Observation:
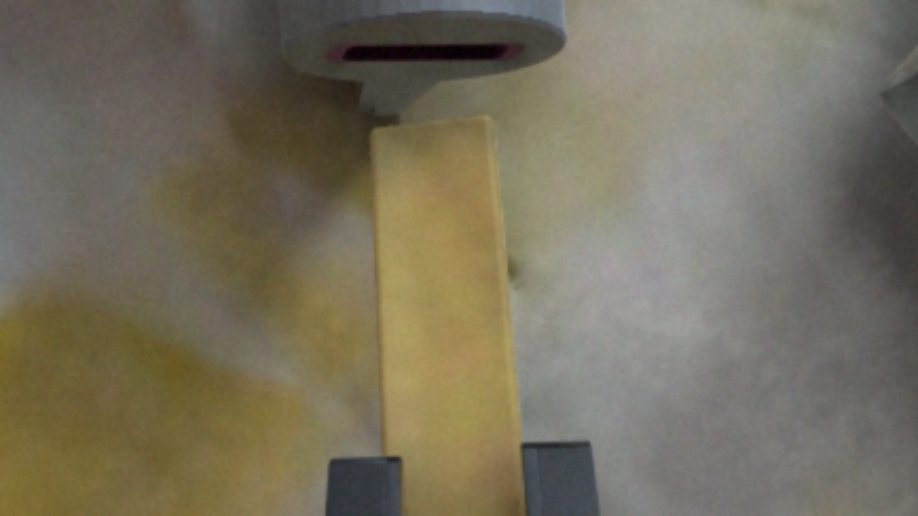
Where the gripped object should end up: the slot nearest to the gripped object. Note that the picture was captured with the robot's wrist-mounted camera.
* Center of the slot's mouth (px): (426, 52)
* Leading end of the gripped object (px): (432, 123)
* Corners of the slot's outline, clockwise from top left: (348, 45), (512, 44), (499, 59), (340, 60)
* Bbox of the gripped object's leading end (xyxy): [367, 111, 495, 135]
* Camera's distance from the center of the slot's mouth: 18.4 cm
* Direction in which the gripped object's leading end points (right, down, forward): [-0.09, -0.95, 0.29]
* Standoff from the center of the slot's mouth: 8.5 mm
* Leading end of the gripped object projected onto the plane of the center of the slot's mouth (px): (426, 45)
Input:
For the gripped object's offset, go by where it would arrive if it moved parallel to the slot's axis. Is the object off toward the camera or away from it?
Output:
toward
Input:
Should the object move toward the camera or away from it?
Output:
away
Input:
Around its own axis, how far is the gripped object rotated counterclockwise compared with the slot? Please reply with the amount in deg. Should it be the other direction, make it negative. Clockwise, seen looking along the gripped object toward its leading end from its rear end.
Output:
+17
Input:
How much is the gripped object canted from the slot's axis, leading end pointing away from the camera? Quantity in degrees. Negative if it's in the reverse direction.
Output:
+14
